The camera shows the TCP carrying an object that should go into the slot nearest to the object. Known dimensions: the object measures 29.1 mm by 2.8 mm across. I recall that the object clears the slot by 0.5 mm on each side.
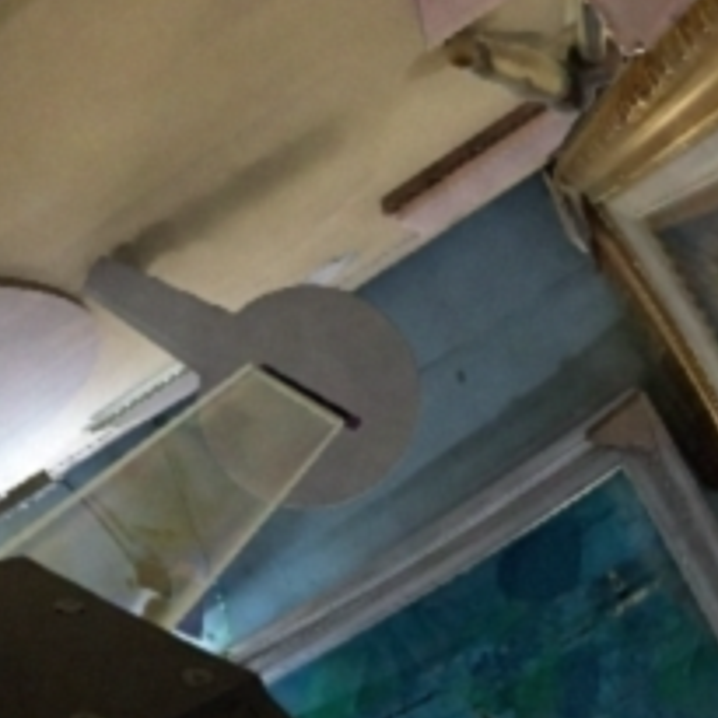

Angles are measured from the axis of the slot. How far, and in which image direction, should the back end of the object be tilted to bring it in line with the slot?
13° to the right

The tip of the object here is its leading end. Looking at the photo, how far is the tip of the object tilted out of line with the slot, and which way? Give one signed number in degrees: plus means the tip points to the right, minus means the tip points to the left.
13°

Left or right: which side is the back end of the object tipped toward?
Left

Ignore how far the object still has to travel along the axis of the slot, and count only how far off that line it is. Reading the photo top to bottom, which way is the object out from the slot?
Toward the top

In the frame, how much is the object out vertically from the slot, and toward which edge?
2 mm, toward the top edge

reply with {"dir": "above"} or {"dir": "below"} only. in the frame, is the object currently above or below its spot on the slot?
{"dir": "above"}

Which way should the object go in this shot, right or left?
It should go right.

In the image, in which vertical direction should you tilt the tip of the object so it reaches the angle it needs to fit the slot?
Down

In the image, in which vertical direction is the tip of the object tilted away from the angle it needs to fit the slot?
Up

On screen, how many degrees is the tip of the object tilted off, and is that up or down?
14°, up
